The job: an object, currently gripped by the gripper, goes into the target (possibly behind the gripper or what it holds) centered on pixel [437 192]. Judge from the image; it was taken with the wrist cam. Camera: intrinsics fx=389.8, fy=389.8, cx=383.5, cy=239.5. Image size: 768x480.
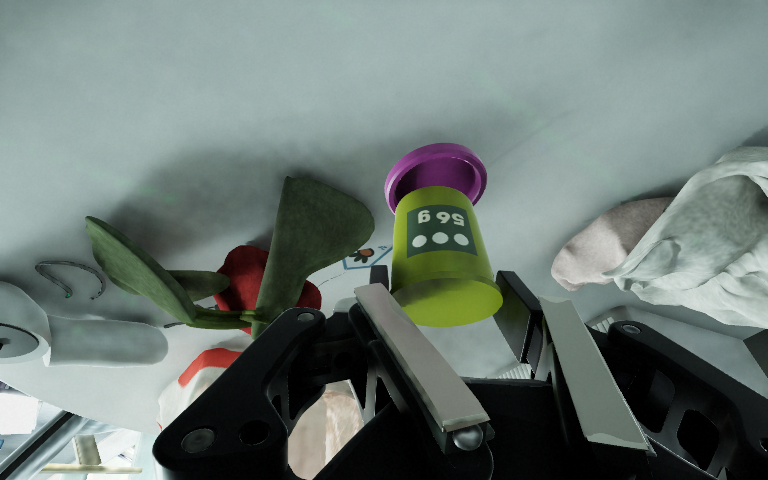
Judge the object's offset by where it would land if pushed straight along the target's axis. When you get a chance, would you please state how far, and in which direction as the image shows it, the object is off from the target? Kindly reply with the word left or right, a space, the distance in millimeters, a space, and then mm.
left 4.3 mm
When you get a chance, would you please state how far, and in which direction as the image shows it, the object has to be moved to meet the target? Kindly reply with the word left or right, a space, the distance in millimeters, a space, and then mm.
right 4.3 mm
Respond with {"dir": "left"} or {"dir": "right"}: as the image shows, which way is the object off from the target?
{"dir": "left"}
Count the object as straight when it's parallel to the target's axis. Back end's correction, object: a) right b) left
a
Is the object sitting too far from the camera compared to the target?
Yes
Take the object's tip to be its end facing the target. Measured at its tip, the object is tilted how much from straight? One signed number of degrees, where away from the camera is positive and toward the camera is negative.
-2°
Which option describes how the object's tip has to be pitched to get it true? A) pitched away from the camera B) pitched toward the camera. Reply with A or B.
A
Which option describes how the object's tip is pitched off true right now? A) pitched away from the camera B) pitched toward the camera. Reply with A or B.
B
